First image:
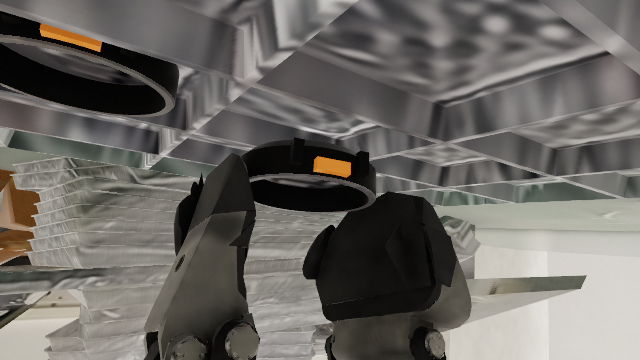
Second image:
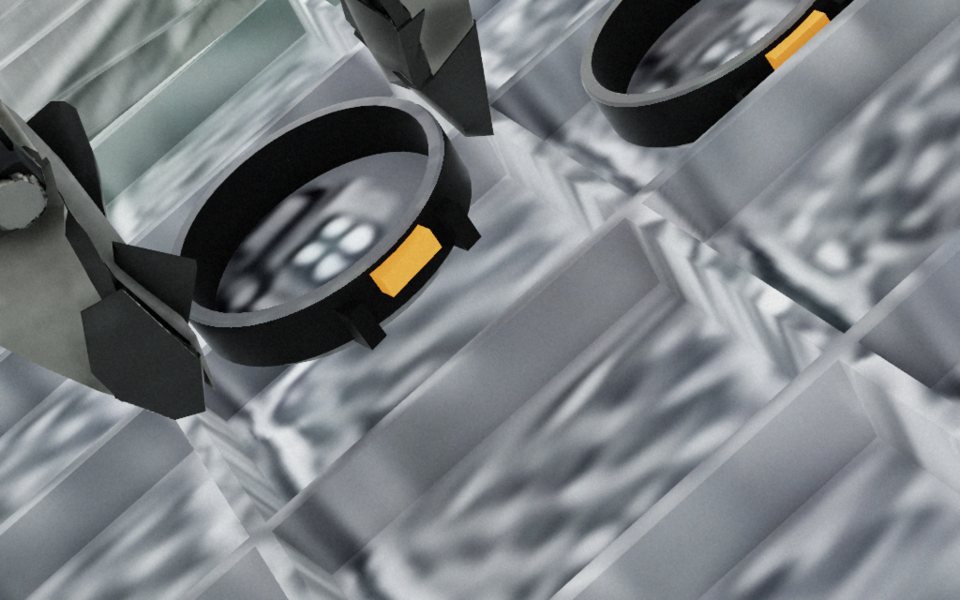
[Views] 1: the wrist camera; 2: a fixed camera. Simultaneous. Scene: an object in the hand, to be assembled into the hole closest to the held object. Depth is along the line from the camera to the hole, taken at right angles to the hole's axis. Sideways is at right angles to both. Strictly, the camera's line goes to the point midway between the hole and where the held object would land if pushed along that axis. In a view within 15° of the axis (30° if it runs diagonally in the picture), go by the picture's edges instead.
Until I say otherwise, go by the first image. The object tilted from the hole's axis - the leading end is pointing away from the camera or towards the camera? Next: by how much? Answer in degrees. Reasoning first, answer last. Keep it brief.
If it were straight, the object would be seen about 78° from end-on
It's seen about 70° from end-on
Its back end leans 78 - 70 = 8° towards the camera, so its leading end points away from the camera
=> Away, 8°

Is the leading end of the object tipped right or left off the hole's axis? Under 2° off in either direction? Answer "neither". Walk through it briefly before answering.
Leading end at [307, 164]
10 mm back along its center line: [305, 191]
If it were straight, that would be at [305, 192]
The difference has a component of 0.3 px right
At about 2.95 px/mm, that's 0.3 / 2.95 = 0.1 mm
Its back end leans asin(0.1 / 10) = 1° that way, so its leading end points left
=> neither
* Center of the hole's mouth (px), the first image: [310, 137]
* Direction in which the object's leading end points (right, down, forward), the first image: [0.06, -0.95, 0.30]
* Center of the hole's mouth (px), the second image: [380, 303]
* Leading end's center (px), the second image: [342, 261]
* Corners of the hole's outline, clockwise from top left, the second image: [173, 383], [476, 117], [617, 211], [266, 524]
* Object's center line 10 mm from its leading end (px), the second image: [308, 214]
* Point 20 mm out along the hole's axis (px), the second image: [301, 211]
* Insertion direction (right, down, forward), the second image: [0.56, 0.68, 0.48]
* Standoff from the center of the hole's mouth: 9.5 mm
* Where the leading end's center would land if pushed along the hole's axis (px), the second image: [378, 303]
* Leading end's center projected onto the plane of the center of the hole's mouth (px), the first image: [310, 137]

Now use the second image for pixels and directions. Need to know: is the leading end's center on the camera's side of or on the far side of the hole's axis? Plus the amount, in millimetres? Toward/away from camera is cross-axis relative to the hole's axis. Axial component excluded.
Far side, 0.2 mm
